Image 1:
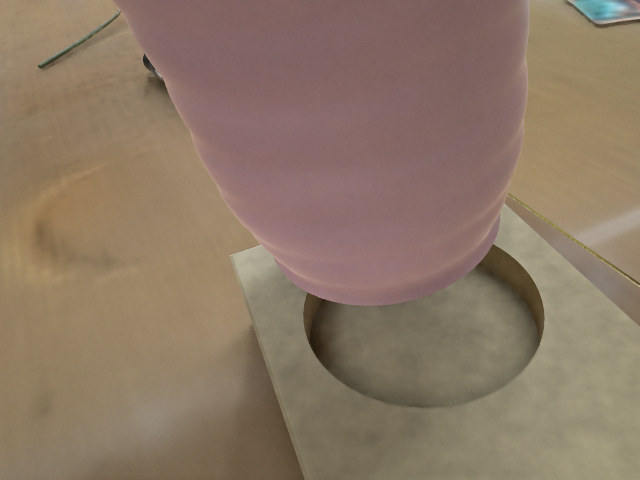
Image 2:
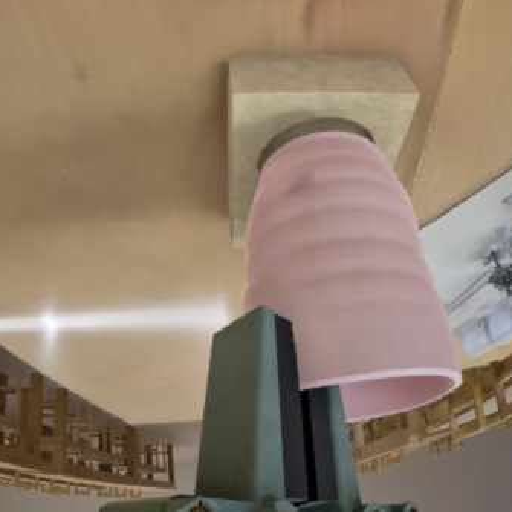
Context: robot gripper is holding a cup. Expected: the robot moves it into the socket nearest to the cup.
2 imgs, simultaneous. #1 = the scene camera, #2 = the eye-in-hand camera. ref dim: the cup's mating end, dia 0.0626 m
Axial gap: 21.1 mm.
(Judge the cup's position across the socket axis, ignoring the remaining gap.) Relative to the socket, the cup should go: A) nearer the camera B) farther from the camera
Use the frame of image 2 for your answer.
B

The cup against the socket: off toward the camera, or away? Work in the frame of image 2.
toward the camera
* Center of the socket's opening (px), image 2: (318, 165)
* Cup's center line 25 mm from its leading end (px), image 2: (331, 221)
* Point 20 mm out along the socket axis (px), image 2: (326, 194)
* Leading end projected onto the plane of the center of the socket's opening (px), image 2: (314, 146)
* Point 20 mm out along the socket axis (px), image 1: (416, 249)
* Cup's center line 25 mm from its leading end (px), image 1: (367, 142)
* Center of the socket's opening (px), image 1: (418, 302)
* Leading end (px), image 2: (323, 177)
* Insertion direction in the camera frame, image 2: [-0.13, -0.79, 0.61]
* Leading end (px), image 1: (381, 220)
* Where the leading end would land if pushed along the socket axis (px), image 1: (385, 276)
